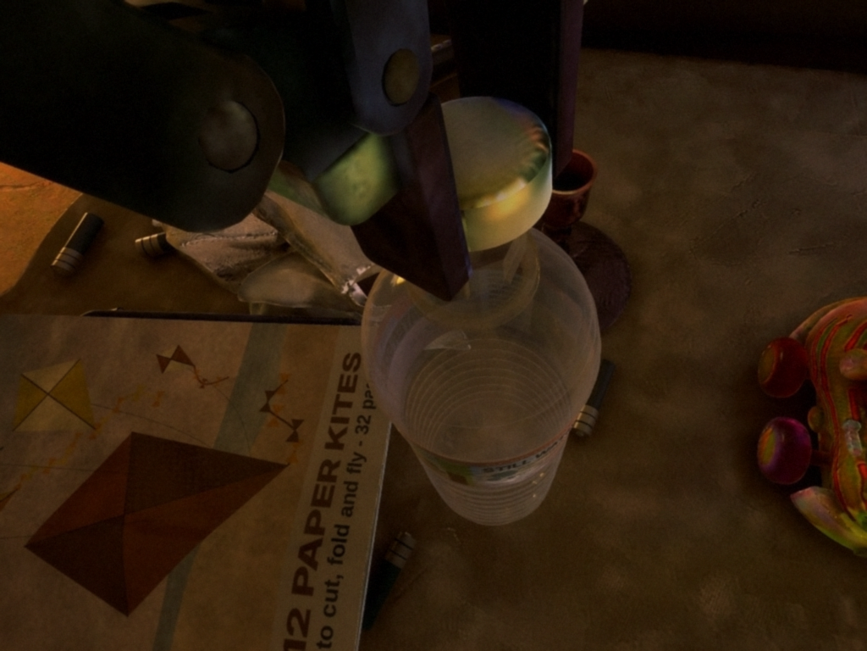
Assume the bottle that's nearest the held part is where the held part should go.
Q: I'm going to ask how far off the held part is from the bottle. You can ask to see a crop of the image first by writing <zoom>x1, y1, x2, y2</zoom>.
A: <zoom>340, 60, 590, 310</zoom>
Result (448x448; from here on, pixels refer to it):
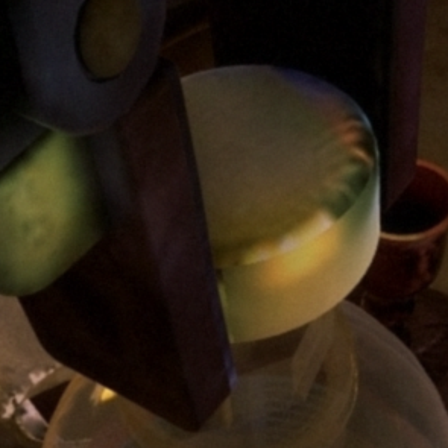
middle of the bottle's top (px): (225, 304)
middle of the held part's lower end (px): (236, 236)
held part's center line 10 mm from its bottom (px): (224, 159)
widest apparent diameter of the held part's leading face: 281 px
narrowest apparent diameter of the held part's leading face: 197 px
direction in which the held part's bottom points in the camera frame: [0.18, 0.52, 0.83]
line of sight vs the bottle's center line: 40.0 degrees
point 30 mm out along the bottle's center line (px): (198, 67)
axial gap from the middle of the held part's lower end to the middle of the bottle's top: 7.7 mm
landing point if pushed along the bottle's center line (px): (241, 285)
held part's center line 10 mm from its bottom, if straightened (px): (230, 161)
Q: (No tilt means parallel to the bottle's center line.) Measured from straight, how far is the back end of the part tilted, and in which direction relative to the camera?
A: 2.6°, away from the camera
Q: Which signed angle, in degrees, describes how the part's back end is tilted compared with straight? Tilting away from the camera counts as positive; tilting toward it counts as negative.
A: +2.6°
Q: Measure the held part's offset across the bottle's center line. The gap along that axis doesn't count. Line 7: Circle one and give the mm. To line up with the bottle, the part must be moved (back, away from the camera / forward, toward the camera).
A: Forward, toward the camera, 2.4 mm
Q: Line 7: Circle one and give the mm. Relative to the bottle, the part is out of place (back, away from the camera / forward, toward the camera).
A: Back, away from the camera, 2.4 mm
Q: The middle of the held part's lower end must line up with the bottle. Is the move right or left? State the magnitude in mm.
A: left, 2.0 mm
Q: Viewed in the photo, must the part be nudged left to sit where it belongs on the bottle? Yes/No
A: Yes
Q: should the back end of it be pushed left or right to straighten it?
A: right
